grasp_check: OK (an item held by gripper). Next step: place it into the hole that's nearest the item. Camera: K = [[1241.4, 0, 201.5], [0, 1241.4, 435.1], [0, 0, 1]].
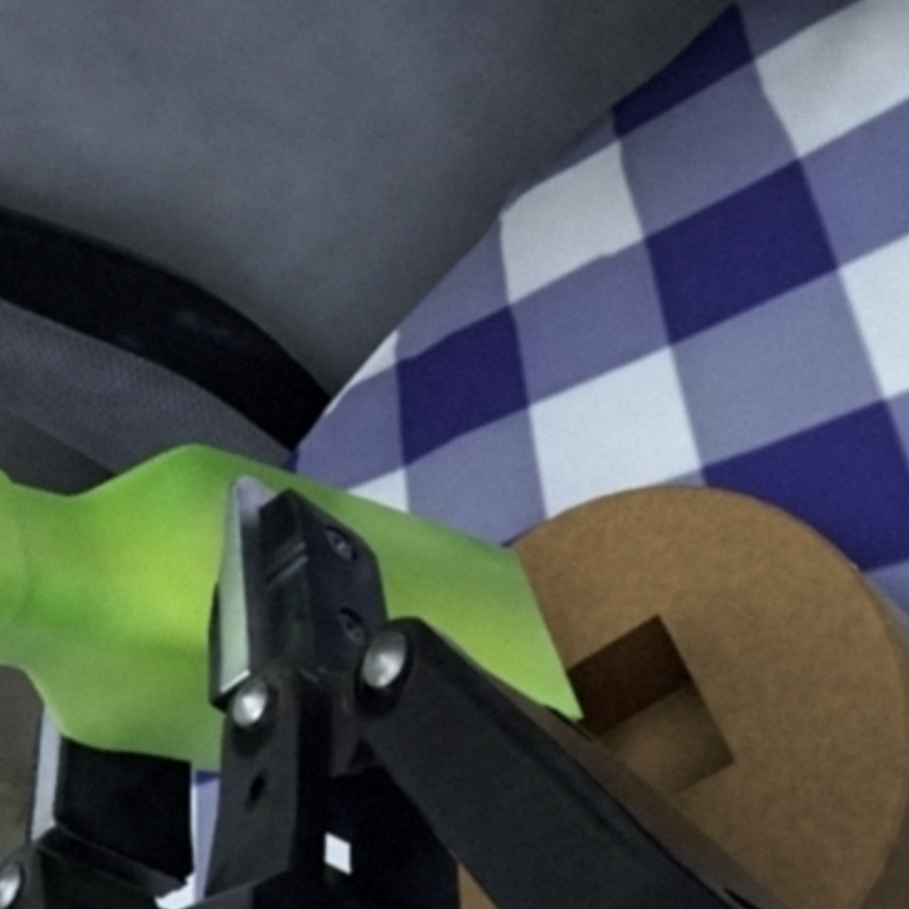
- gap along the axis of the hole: 36.0 mm
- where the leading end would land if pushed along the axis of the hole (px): (587, 736)
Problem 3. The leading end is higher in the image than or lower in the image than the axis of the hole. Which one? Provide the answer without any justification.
lower
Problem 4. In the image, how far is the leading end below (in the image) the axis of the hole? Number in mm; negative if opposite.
4.0
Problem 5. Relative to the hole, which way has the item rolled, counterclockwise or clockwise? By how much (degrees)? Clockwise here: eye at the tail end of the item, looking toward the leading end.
6.8 degrees clockwise
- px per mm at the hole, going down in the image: 5.3
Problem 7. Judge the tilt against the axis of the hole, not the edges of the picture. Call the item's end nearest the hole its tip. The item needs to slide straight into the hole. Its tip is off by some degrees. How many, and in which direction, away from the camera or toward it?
8.4 degrees, away from the camera.
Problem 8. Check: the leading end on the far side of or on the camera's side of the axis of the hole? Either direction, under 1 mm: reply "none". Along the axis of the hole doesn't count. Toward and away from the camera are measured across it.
far side
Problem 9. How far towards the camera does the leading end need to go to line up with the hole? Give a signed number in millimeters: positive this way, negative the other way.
4.8
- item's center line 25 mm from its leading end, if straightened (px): (393, 620)
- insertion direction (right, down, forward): [0.70, 0.45, 0.56]
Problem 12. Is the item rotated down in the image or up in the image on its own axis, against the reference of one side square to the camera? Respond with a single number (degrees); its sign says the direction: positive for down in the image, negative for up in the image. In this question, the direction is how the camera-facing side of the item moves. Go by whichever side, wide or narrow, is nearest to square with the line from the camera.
-33.8
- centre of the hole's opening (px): (617, 729)
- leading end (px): (480, 672)
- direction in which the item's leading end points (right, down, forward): [0.70, 0.24, 0.67]
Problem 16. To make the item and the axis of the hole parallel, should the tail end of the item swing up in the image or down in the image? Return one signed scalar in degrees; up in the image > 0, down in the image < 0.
10.8
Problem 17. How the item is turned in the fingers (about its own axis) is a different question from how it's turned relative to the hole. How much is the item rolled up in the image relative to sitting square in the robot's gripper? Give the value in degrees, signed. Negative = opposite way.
-6.4
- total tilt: 13.7 degrees
